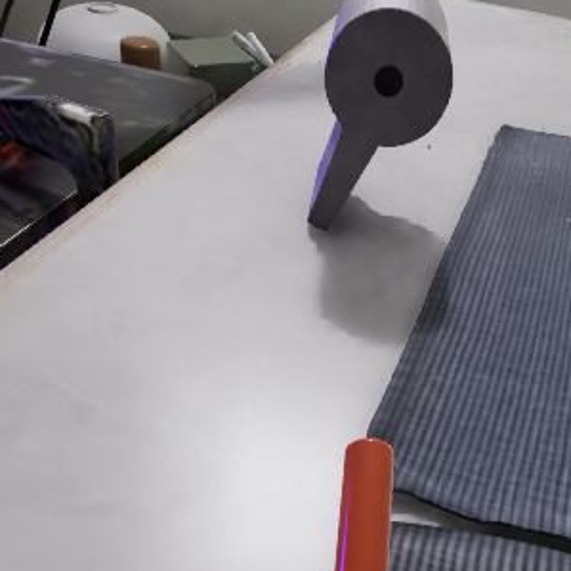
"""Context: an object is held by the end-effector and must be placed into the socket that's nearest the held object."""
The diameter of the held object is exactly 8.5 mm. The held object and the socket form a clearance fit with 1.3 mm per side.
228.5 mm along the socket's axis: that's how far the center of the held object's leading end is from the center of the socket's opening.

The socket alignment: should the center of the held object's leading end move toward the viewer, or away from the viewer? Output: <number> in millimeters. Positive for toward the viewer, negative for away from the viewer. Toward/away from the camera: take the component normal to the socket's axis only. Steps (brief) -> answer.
Leading end at (369, 451), socket at (388, 81)
Gap along the axis ≈ 228.5 mm
Pushed straight in, it lands at (389, 63)
Its miss has a component of 18.3 px toward the viewer
Scale that way ≈ 2.89 px/mm
Offset = 18.3 / 2.89 = 6.3 mm
Answer: -6.3

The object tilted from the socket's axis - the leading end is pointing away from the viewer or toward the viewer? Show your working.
If it were straight, the object would be seen about 40° from end-on
It's seen about 56° from end-on
Its tail end leans 56 - 40 = 16° away from the viewer, so its leading end points toward the viewer
Answer: Toward
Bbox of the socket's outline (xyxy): [373, 65, 403, 97]
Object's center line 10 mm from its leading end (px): (366, 501)
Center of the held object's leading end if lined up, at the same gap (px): (367, 479)
